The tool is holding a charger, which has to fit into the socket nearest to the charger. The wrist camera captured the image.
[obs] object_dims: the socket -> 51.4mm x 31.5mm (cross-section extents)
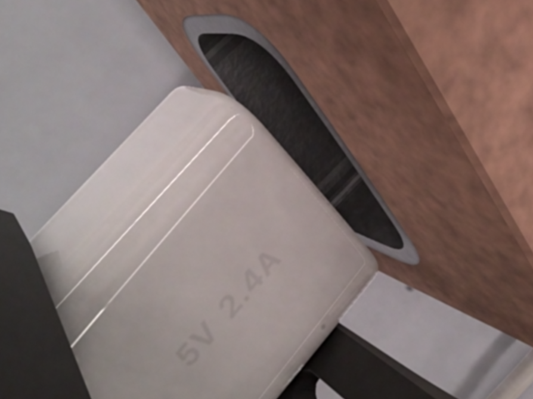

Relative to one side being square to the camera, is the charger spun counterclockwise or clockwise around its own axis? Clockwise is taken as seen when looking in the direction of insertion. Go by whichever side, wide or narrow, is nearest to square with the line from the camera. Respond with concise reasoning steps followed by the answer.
Across its leading end, its midline runs from x=200, y=83 to x=352, y=256
Square to the camera, that would run from x=184, y=91 to x=381, y=263
So it's rolled about 30° clockwise
Answer: Clockwise

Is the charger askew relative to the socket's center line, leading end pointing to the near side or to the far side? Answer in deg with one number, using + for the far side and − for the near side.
-1

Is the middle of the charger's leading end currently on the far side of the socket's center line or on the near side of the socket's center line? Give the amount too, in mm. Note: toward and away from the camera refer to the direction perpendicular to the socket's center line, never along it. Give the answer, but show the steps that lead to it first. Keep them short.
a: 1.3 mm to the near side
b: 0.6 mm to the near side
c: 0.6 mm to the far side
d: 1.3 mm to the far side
Leading end at x=283, y=177, socket at x=300, y=145
Gap along the axis ≈ 6.3 mm
Pushed straight in, it lands at x=306, y=154
Its miss has a component of 2.1 px to the far side
Scale that way ≈ 1.57 px/mm
Offset = 2.1 / 1.57 = 1.3 mm
Answer: d

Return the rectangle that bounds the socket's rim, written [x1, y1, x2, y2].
[200, 33, 403, 248]

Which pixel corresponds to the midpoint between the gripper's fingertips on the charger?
x=152, y=285

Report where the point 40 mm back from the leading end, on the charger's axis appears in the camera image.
x=133, y=347

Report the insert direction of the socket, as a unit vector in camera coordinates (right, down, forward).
[0.69, -0.69, 0.21]
